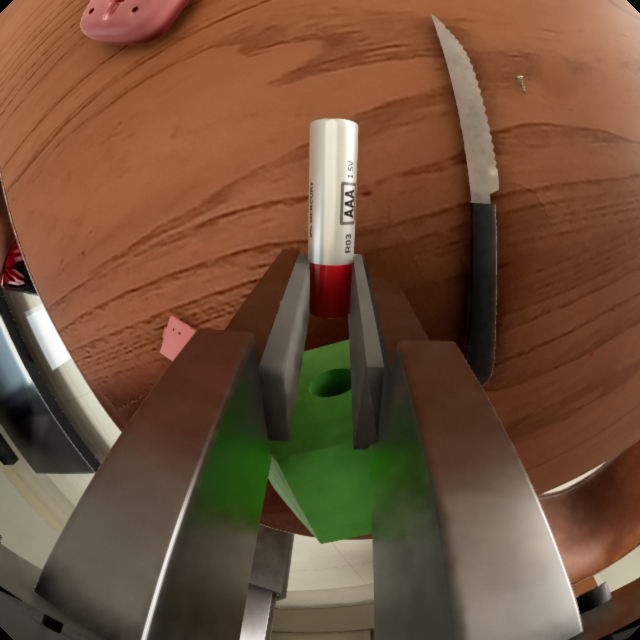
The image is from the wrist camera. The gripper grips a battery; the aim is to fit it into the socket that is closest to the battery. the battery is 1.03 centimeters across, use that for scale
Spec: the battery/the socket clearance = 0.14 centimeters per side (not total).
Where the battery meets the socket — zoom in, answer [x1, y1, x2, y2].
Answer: [170, 120, 460, 410]
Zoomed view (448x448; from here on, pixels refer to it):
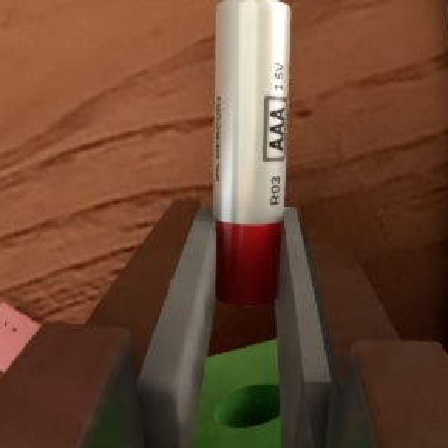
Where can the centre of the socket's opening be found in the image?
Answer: [252, 404]
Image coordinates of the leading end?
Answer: [245, 301]
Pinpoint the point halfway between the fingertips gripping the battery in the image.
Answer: [247, 250]
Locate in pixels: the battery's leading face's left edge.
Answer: [212, 302]
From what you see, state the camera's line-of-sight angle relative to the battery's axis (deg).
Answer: 68
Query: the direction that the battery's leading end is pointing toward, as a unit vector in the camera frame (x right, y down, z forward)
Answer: [-0.02, 0.92, 0.40]
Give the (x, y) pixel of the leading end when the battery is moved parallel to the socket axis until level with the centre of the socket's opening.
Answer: [269, 393]
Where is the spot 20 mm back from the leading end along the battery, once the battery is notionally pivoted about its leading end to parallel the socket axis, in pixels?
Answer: [212, 175]
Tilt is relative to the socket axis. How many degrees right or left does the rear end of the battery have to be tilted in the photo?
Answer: 15° left.
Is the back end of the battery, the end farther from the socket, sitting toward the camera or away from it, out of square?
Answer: Toward the camera
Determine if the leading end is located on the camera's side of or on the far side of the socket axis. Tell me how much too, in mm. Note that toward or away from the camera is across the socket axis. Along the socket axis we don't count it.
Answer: 2 mm to the far side
